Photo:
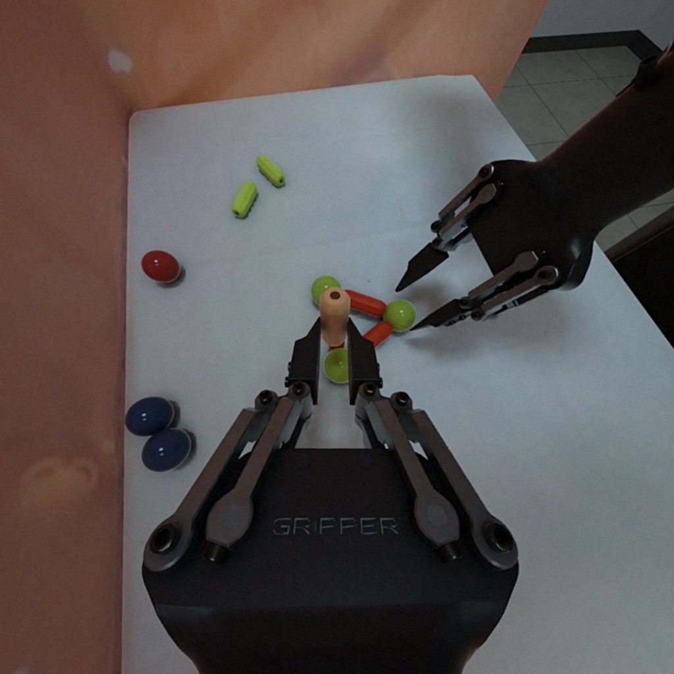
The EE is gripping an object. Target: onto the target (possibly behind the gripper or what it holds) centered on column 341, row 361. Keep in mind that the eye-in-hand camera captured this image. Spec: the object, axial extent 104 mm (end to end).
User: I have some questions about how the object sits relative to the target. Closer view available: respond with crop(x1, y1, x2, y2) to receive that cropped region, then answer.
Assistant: crop(290, 300, 390, 400)
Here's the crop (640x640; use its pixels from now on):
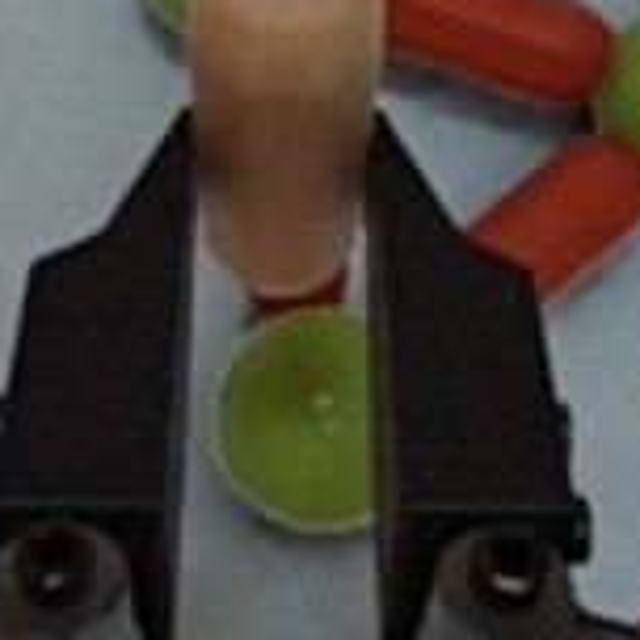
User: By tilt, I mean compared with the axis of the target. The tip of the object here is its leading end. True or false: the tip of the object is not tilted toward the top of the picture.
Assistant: True
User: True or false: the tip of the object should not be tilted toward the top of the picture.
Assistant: False
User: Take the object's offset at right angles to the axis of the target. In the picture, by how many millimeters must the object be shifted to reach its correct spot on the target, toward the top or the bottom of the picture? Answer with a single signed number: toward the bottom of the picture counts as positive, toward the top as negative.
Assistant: +3 mm
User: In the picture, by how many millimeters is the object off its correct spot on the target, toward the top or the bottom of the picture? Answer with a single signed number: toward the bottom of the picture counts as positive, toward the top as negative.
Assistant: -3 mm
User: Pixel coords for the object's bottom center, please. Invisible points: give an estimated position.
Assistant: (277, 341)
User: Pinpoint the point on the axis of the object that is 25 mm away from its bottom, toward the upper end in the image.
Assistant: (279, 252)
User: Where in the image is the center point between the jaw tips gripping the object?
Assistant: (282, 120)
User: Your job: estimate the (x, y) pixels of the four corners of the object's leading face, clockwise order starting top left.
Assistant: (167, 337), (280, 244), (387, 345), (273, 445)
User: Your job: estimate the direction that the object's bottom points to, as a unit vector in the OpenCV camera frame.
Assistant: [-0.02, 0.48, 0.88]
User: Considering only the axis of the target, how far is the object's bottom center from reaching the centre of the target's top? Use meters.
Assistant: Can't tell exactly when looking along the axis: about 0.001 to 0.023 m. A look from the side would settle it.
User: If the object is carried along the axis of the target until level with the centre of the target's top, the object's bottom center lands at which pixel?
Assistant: (274, 372)
